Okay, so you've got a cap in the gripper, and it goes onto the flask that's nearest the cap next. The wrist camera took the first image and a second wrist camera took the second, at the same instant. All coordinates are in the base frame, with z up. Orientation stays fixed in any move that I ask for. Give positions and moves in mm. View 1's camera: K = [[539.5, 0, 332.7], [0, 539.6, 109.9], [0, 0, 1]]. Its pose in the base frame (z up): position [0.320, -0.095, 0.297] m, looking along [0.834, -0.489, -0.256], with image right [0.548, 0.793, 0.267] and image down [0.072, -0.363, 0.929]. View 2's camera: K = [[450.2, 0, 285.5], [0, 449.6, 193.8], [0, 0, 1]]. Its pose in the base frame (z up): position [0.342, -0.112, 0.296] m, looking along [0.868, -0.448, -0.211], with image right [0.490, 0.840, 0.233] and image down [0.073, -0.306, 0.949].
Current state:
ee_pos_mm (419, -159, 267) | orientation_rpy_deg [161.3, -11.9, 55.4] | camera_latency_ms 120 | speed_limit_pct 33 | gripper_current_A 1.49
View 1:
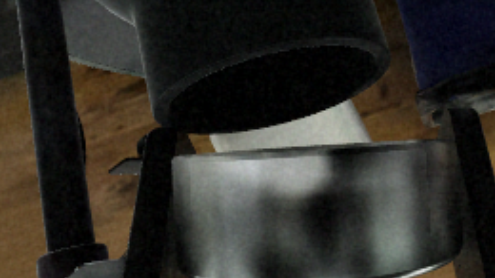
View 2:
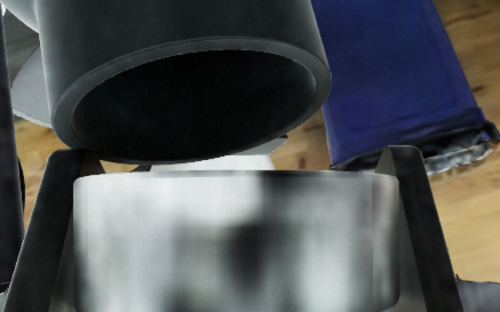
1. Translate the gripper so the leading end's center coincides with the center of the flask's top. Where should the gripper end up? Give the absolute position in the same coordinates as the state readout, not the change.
(413, -160, 255)

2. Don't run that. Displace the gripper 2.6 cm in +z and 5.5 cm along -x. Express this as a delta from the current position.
(-55, 0, 26)
